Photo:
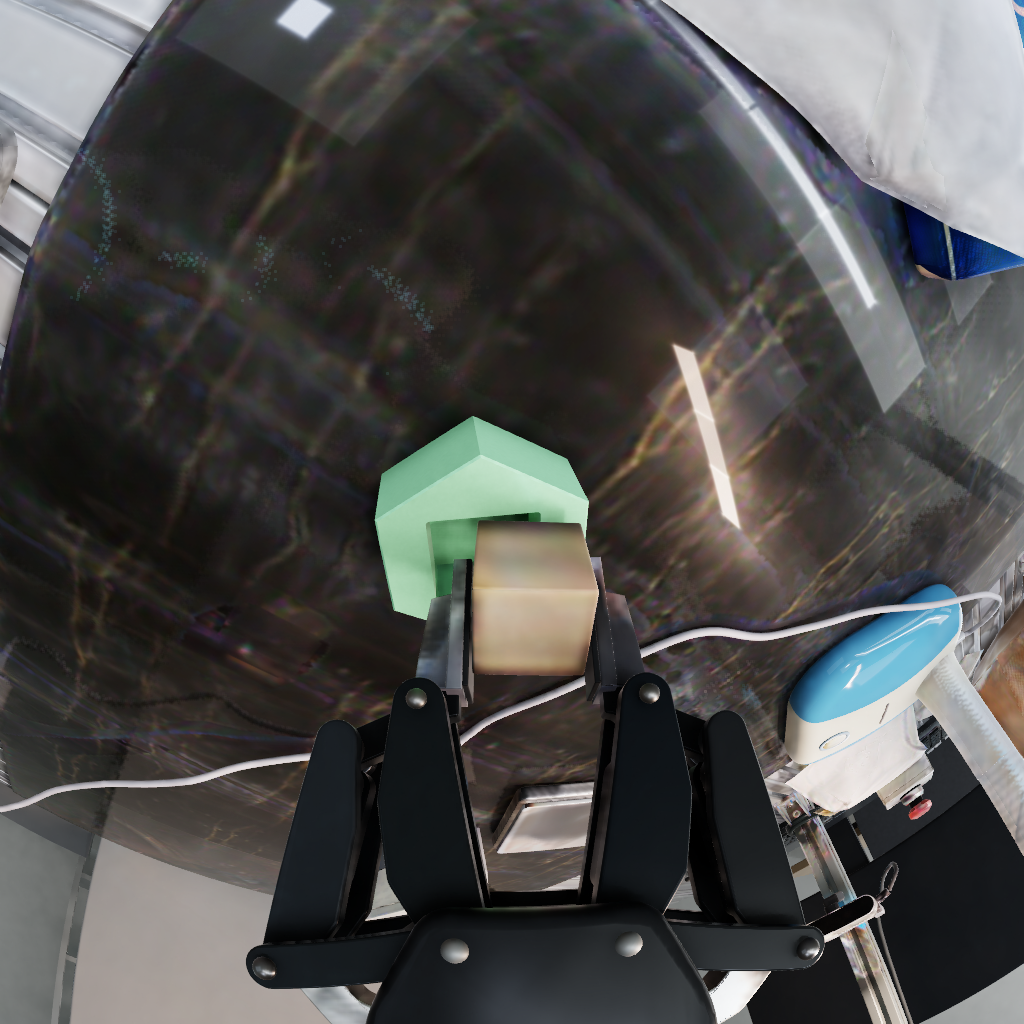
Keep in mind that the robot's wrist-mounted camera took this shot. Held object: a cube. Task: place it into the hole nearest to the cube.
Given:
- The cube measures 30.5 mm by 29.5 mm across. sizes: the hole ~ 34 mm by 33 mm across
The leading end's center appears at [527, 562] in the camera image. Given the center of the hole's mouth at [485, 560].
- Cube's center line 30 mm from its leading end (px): [531, 626]
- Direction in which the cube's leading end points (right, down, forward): [-0.01, -0.47, 0.88]
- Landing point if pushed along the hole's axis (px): [525, 555]
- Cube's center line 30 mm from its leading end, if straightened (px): [546, 633]

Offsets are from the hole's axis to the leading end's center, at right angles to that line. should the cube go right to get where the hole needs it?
no

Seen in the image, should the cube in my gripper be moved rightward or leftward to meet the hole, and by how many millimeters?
Leftward, 12 mm

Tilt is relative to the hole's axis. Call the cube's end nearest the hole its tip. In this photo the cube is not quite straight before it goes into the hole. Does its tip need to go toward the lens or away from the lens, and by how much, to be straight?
Toward the lens, 7°

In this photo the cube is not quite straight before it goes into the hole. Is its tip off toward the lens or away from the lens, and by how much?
Away from the lens, 7°

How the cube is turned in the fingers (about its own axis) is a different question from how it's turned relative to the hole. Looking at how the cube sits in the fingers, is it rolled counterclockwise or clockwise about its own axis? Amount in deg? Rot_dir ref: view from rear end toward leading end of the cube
Clockwise, 3 degrees

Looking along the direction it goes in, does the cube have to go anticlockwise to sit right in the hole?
Yes

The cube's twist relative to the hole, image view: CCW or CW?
CW

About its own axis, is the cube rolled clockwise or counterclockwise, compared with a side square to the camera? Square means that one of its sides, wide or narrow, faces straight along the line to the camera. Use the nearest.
Clockwise

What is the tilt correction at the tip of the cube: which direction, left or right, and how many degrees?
Left, 6°

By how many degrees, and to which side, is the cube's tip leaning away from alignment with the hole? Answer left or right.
6 degrees, right
